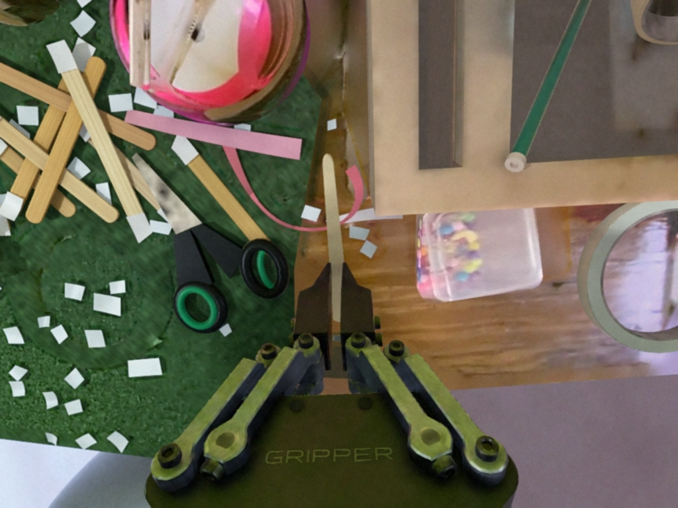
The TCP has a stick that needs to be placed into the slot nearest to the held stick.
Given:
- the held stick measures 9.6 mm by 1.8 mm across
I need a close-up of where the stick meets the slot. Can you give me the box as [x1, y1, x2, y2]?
[280, 250, 380, 350]
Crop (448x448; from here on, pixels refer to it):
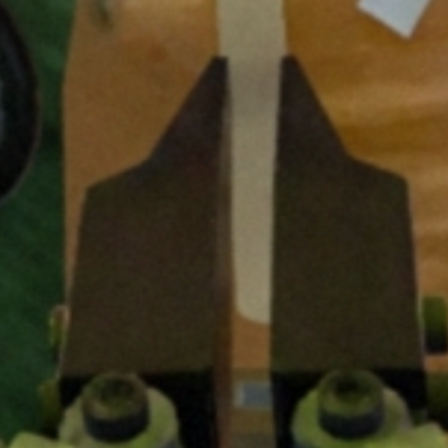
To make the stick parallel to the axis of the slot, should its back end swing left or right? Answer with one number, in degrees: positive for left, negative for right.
0
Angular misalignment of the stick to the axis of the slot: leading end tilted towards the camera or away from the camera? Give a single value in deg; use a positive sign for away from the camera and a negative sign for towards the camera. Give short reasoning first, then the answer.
Leading end at (276, 318)
50 mm back along its center line: (253, 54)
If it were straight, that would be at (250, 25)
The difference has a component of 27.6 px towards the camera
At about 5.92 px/mm, that's 27.6 / 5.92 = 4.7 mm
Its back end leans asin(4.7 / 50) = 5° that way, so its leading end points away from the camera
So: +5
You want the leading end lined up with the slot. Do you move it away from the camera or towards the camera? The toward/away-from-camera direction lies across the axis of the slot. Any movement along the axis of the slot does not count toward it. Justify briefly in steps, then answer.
Leading end at (276, 318), slot at (283, 396)
Gap along the axis ≈ 13.6 mm
Pushed straight in, it lands at (282, 385)
Its miss has a component of 11.2 px away from the camera
Scale that way ≈ 5.99 px/mm
Offset = 11.2 / 5.99 = 1.9 mm
So: Towards
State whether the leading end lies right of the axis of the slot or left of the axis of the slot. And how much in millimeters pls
0.0 mm
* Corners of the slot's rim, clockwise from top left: (241, 383), (327, 386), (325, 409), (238, 406)
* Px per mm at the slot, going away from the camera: 6.0
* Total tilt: 5 deg
